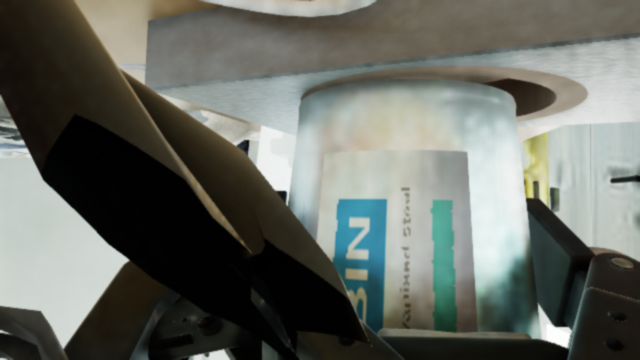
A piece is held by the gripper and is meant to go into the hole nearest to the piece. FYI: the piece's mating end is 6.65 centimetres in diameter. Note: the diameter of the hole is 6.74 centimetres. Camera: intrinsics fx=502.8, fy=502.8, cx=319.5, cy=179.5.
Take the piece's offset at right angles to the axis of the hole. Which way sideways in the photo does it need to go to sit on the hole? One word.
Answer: right
